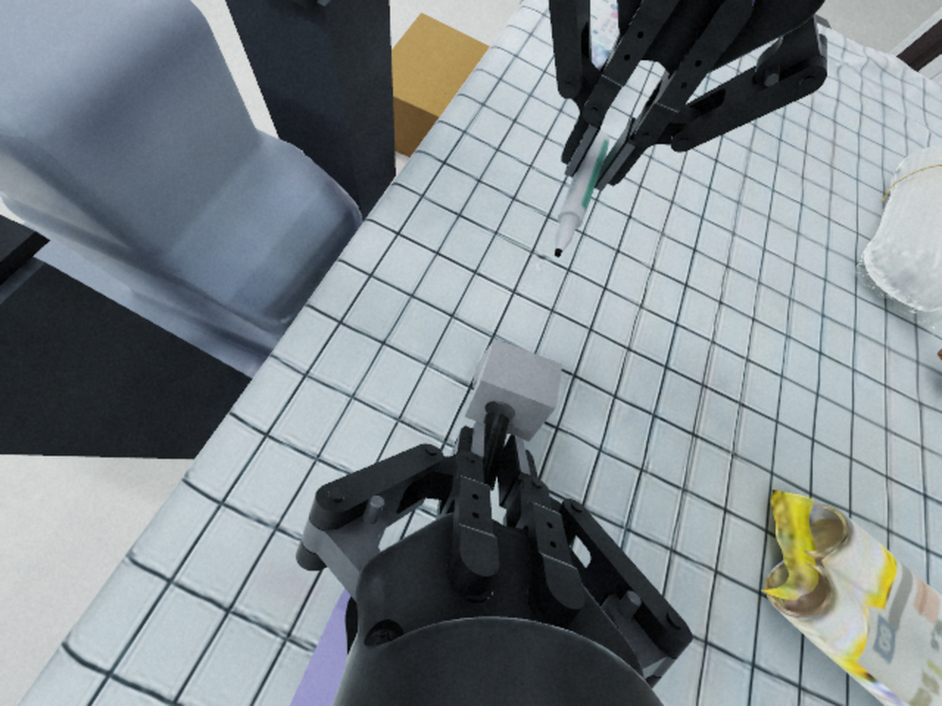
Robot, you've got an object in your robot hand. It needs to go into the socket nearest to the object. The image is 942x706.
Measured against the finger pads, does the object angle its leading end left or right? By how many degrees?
0 deg
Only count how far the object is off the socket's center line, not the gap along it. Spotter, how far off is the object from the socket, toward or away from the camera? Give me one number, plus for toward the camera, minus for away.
-6 mm
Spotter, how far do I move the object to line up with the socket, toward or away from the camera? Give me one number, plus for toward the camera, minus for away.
+6 mm
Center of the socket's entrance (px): [499, 410]
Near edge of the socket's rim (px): [502, 401]
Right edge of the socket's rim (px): [515, 415]
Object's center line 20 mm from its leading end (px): [489, 449]
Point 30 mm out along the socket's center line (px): [488, 454]
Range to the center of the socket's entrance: 21.2 cm
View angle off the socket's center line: 55 deg
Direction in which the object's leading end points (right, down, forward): [0.27, -0.76, 0.60]
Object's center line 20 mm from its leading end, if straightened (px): [489, 447]
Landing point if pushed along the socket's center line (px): [498, 416]
